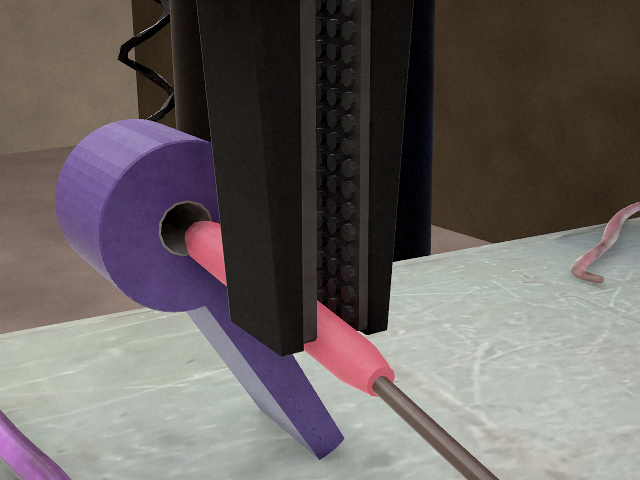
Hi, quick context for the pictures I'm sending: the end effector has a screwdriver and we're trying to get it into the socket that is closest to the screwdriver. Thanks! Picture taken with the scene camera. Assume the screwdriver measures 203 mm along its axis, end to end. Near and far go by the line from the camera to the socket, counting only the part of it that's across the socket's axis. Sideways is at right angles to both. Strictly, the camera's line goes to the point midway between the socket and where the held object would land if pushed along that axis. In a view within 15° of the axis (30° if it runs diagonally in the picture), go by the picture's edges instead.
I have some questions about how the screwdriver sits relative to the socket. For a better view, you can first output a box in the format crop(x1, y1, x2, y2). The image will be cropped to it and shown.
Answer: crop(130, 130, 270, 270)
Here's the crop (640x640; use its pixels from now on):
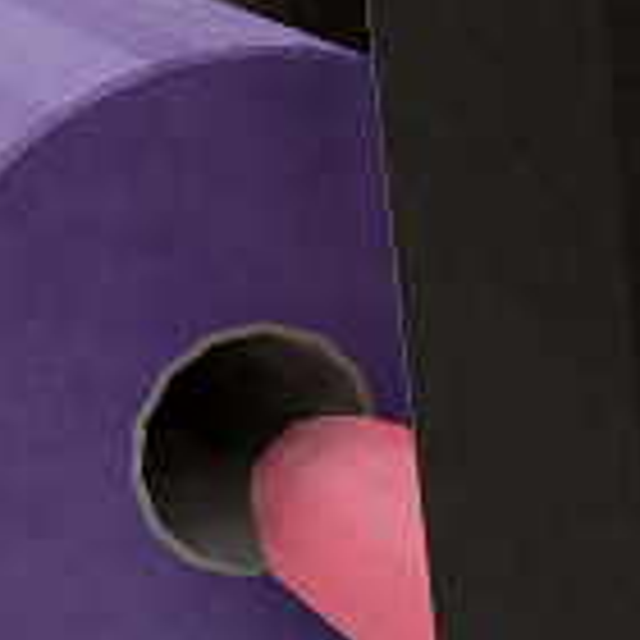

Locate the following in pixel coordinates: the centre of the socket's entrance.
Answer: (256,449)

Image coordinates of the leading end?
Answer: (314,480)

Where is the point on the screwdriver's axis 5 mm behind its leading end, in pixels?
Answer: (356,517)

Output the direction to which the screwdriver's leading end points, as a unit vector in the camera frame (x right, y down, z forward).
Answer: [-0.52, -0.36, 0.77]

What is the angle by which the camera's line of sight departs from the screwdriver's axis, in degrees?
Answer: 34 degrees

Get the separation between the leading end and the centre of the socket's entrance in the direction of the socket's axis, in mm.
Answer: 1.4 mm

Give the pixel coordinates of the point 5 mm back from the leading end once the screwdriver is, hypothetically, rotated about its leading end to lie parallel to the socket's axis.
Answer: (353,503)

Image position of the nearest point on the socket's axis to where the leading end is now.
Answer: (267,455)

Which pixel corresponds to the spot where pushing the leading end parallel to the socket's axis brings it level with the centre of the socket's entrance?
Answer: (302,474)

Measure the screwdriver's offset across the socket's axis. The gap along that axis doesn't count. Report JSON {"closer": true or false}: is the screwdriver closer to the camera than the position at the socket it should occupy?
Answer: {"closer": false}

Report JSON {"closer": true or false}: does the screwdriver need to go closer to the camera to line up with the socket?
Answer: {"closer": true}

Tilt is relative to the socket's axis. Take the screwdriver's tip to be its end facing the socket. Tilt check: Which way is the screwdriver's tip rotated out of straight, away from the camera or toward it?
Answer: The tip is rotated 6° toward the camera.

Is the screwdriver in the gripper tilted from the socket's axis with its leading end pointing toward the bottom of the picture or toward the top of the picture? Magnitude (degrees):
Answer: Up, 6 degrees

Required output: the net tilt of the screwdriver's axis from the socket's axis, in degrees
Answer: 8 degrees
